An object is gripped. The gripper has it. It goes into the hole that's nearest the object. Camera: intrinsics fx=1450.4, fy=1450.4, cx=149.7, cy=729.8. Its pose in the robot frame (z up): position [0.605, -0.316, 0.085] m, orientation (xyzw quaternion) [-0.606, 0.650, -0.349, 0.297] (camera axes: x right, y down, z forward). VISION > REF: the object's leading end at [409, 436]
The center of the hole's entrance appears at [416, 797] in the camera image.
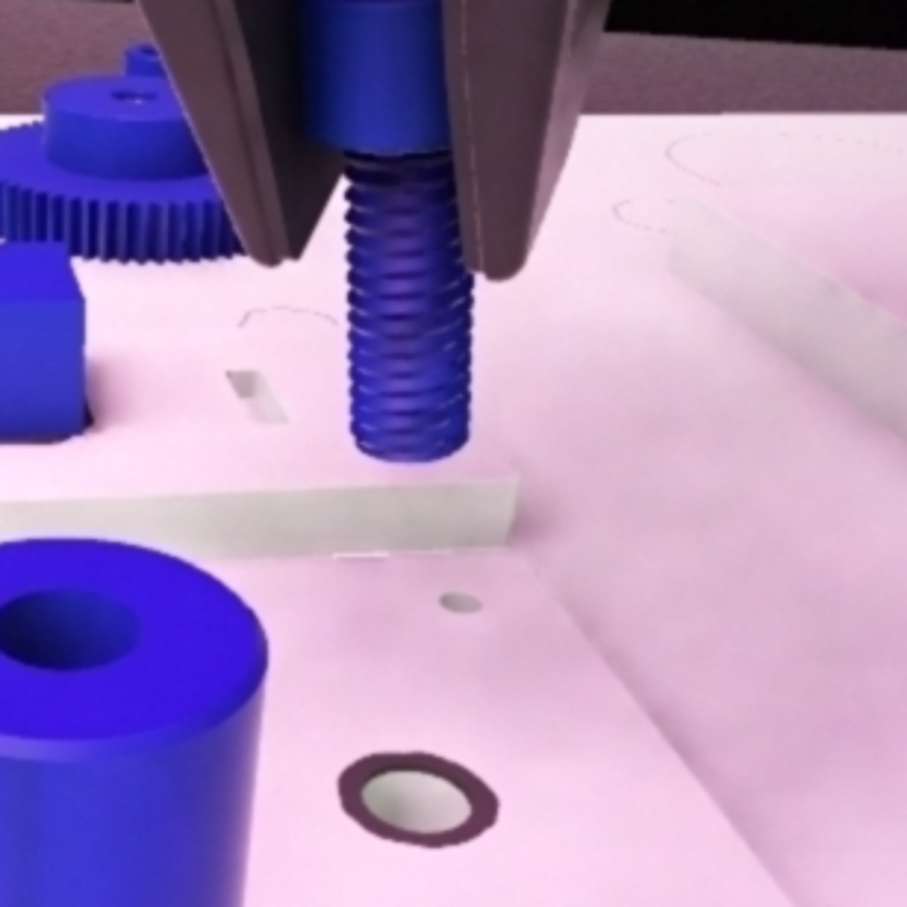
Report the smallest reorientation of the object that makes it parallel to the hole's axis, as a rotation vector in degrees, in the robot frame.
[8, 1, 0]

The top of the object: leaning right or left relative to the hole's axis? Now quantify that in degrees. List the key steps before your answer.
Leading end at [409, 436]
20 mm back along its center line: [410, 122]
If it were straight, that would be at [457, 117]
The difference has a component of 44.8 px left
At about 17.28 px/mm, that's 44.8 / 17.28 = 2.6 mm
Its top leans asin(2.6 / 20) = 7° that way, so its leading end points right
Answer: 7° left

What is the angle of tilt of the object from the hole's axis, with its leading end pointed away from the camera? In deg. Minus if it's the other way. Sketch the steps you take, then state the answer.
If it were straight, the object would be seen about 67° from end-on
It's seen about 64° from end-on
Its top leans 67 - 64 = 3° closer to the camera, so its leading end points farther from the camera
Answer: 3

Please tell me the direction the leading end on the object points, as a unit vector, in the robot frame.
[0.02, -0.14, -0.99]

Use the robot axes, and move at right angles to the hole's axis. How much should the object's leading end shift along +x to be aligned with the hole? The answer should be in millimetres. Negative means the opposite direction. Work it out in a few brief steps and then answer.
Move right ≈ 4.7 mm, along [-0.31, -0.95, 0.00]
Move farther from the camera ≈ 1.4 mm, along [0.95, -0.31, 0.00]
x: 4.7 × -0.31 + 1.4 × 0.95 = -0.1 mm
Answer: -0.1

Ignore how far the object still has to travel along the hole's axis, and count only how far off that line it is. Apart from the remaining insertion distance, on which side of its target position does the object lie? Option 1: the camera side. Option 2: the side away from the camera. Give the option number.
1

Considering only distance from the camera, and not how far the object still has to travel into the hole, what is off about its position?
It is too close to the camera
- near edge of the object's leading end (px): [404, 464]
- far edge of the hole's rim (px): [421, 765]
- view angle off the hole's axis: 53°
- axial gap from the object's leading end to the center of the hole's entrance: 30.6 mm
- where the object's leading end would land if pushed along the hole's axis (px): [355, 797]
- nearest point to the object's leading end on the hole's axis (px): [482, 436]
